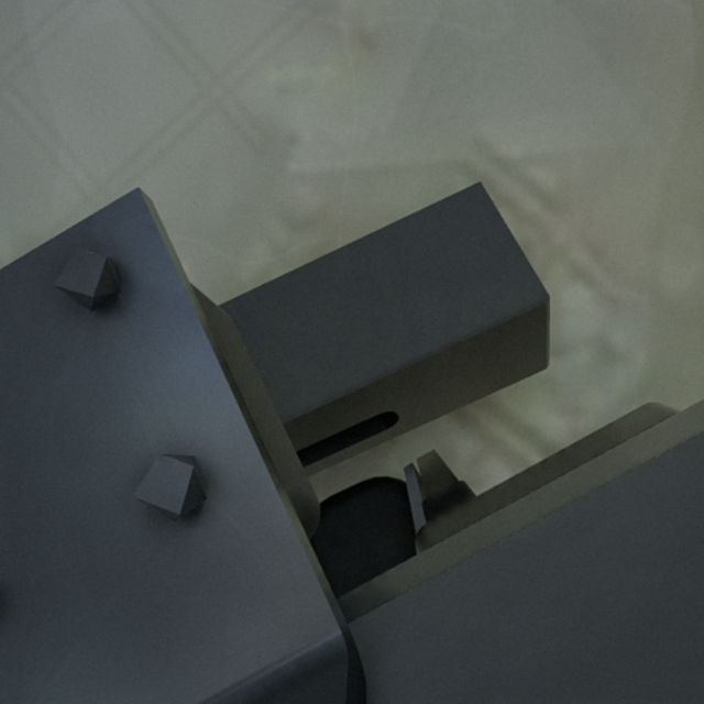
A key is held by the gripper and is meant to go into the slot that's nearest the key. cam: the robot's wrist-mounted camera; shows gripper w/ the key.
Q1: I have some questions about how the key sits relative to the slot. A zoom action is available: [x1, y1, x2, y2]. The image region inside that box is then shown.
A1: [170, 330, 440, 600]
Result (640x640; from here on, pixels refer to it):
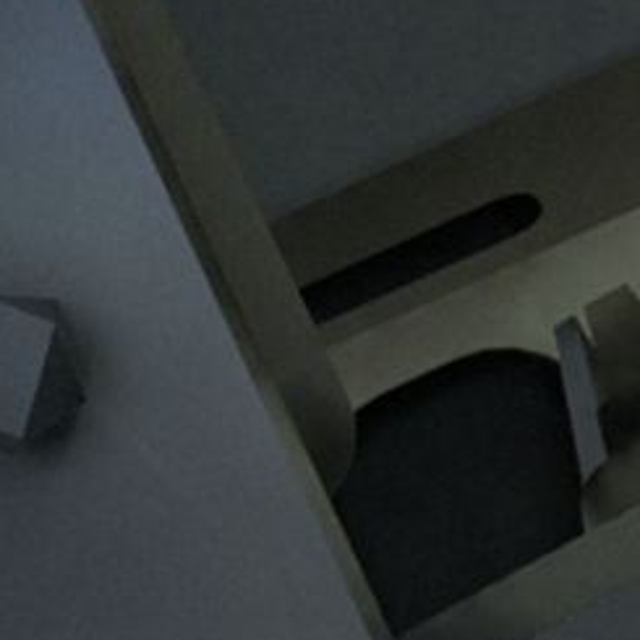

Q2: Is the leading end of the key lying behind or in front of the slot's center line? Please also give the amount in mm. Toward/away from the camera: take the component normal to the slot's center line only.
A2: behind, 7.6 mm

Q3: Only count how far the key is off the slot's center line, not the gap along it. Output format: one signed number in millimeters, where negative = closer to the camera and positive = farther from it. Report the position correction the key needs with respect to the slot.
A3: -7.6

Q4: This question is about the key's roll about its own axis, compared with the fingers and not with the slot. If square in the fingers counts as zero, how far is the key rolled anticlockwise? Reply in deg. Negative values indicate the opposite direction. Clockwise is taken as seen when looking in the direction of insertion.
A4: -5.4

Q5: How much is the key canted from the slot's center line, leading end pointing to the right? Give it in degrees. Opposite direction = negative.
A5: -2.3

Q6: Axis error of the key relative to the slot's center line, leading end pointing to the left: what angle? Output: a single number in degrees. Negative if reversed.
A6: 2.3

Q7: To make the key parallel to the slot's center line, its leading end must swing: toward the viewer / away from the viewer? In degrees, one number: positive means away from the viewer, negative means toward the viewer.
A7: 5.3

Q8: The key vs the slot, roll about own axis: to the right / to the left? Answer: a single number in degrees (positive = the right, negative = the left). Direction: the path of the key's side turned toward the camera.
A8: 3.7

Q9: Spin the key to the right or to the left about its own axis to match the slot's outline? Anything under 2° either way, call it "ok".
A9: left

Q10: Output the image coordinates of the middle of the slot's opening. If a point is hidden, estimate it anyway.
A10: (389, 271)

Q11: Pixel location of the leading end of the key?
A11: (421, 376)

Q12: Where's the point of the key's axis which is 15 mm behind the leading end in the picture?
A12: (493, 542)

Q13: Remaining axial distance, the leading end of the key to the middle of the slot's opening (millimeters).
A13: 7.2 mm

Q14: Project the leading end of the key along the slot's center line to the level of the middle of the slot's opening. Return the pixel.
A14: (393, 302)
